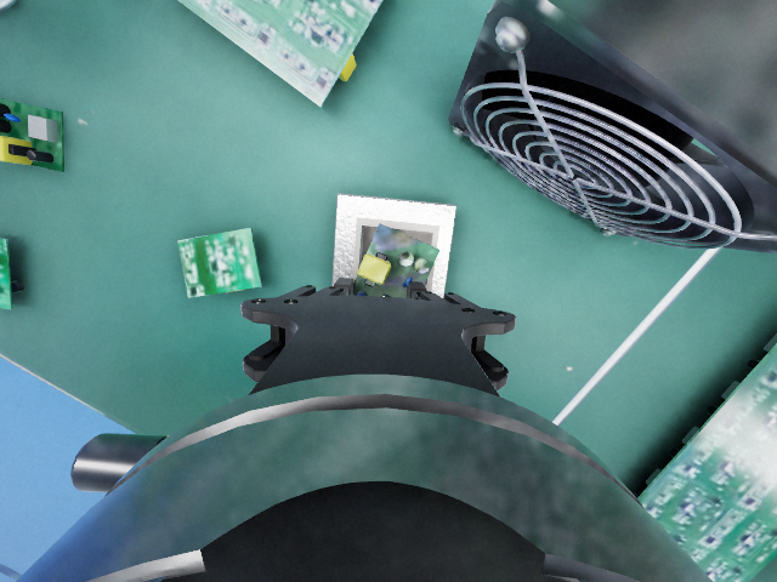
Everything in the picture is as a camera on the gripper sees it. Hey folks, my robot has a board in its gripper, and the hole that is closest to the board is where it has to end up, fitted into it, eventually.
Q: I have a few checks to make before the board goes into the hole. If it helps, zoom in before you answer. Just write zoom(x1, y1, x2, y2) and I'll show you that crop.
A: zoom(280, 160, 450, 330)
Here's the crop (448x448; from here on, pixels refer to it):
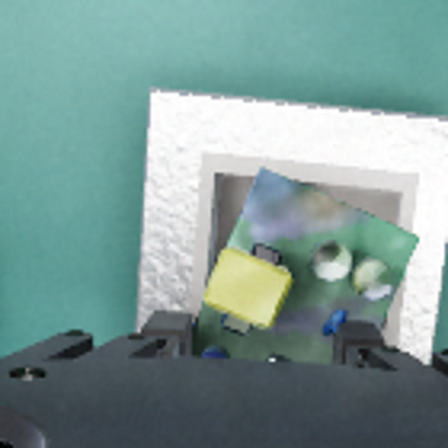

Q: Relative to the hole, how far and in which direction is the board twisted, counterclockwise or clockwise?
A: It's twisted 18° clockwise.

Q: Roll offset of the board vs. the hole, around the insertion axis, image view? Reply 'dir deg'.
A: cw 18

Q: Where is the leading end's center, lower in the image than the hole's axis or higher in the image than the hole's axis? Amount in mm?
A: 0.0 mm

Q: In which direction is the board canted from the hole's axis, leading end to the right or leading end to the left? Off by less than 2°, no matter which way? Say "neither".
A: left

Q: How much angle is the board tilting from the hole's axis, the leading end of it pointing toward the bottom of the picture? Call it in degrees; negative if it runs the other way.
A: 6

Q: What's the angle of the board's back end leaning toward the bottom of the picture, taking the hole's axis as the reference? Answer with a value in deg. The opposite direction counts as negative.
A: -6

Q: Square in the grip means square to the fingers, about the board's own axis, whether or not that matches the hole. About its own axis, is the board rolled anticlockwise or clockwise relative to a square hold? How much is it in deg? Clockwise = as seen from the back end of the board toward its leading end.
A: 20° clockwise
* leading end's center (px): (294, 308)
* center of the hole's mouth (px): (295, 302)
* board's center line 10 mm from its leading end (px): (296, 312)
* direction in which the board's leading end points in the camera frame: [-0.02, -0.12, 0.99]

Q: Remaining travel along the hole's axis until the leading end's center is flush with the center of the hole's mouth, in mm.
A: Can't tell exactly when looking along the axis: roughly 0 to 13 mm. A side view would help.
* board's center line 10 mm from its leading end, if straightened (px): (291, 318)
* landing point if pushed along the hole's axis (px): (296, 302)
